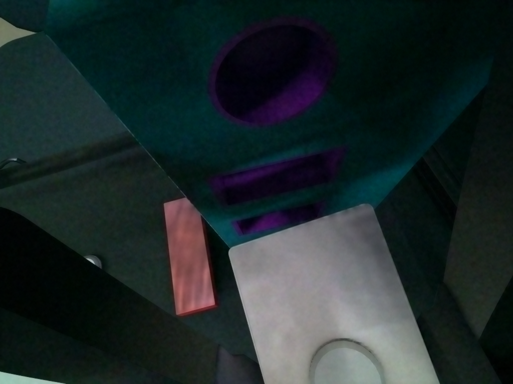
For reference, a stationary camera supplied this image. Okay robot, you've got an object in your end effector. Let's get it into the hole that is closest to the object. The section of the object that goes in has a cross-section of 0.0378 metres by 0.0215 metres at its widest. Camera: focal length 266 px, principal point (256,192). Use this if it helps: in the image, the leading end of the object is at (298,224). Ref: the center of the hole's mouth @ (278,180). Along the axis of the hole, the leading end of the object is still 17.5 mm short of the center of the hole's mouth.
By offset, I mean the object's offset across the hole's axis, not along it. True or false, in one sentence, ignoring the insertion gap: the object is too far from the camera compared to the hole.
False, it is not too far from the camera.
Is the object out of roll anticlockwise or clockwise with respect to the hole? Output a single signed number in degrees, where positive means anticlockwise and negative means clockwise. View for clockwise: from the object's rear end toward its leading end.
8
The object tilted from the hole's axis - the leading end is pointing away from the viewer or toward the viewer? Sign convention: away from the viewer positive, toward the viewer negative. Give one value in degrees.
-13
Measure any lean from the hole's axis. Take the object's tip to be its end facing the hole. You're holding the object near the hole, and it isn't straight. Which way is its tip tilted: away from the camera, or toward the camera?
toward
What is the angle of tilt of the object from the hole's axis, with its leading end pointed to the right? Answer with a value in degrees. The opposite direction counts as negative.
-1
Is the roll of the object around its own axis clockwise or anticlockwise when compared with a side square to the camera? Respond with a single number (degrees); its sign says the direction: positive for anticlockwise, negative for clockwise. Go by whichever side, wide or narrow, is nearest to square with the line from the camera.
1
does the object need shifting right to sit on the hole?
no
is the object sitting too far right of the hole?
yes
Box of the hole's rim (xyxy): [213, 148, 341, 205]
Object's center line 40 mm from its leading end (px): (345,373)
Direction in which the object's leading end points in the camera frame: [-0.27, -0.94, 0.21]
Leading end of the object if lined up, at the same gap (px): (291,230)
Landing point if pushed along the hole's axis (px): (283,173)
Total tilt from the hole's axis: 13 degrees
